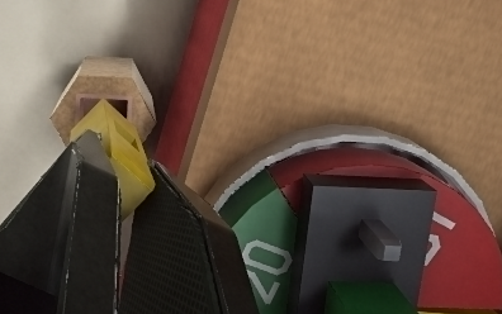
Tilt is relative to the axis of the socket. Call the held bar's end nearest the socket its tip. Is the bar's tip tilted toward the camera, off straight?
No.

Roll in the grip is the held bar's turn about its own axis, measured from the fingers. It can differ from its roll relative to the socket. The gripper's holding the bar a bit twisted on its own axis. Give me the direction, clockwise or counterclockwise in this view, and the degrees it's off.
Clockwise, 15.0°

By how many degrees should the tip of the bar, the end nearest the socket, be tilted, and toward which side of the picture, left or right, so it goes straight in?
5.9° to the right
